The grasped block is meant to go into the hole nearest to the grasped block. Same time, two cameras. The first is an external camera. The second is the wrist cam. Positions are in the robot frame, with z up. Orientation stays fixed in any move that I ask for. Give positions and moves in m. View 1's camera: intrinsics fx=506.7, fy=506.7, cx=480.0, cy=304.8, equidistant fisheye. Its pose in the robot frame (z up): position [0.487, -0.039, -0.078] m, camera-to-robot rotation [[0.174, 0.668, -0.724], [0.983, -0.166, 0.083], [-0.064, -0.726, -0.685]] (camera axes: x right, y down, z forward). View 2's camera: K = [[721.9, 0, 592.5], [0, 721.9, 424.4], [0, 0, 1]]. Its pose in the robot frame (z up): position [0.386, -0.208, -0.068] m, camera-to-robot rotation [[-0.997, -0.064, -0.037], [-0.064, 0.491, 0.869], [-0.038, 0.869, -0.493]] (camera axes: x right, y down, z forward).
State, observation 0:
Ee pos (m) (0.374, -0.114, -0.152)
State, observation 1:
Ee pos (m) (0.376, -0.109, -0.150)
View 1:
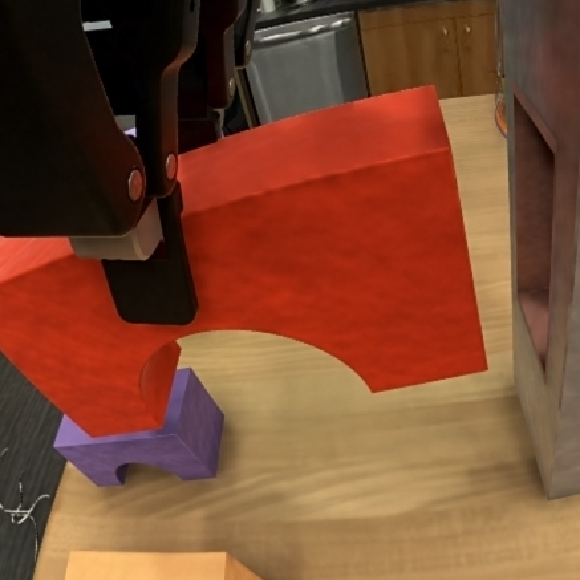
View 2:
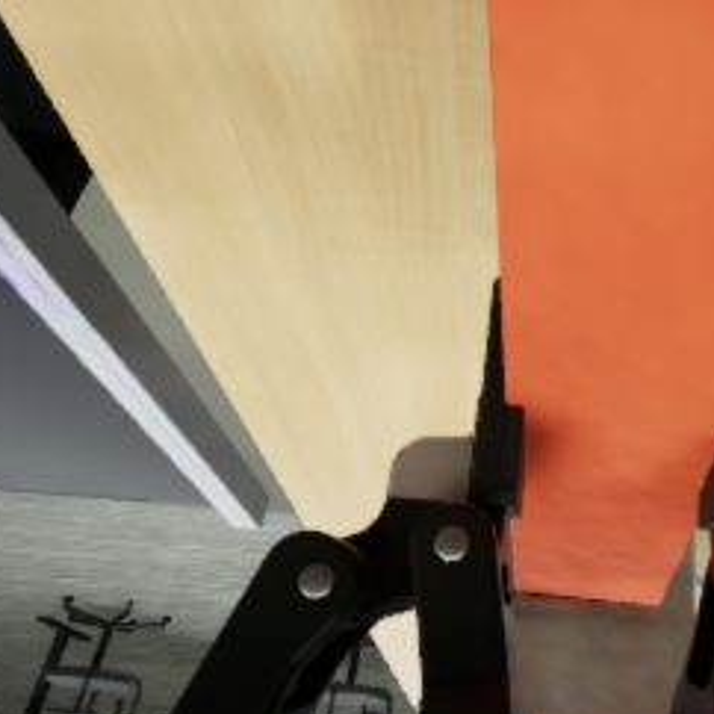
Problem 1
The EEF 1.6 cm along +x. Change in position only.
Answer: (0.016, 0.000, 0.000)
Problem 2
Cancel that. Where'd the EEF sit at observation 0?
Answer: (0.374, -0.114, -0.152)
